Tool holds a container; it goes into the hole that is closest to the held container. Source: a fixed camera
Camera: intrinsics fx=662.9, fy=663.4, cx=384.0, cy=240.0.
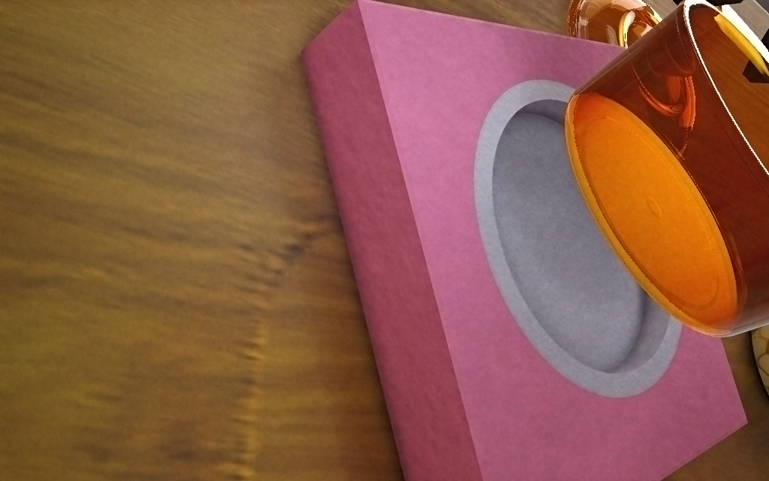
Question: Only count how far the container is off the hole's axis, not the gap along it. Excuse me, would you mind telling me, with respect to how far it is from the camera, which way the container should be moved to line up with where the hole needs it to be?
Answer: Nearer the camera
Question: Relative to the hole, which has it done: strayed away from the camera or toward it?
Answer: away
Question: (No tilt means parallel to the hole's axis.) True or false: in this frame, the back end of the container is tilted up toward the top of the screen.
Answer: True
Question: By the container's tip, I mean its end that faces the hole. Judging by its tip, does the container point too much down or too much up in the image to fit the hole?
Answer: down
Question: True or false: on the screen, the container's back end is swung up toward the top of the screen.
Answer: True
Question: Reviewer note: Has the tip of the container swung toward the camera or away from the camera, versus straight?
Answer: The tip has swung 7° toward the camera.
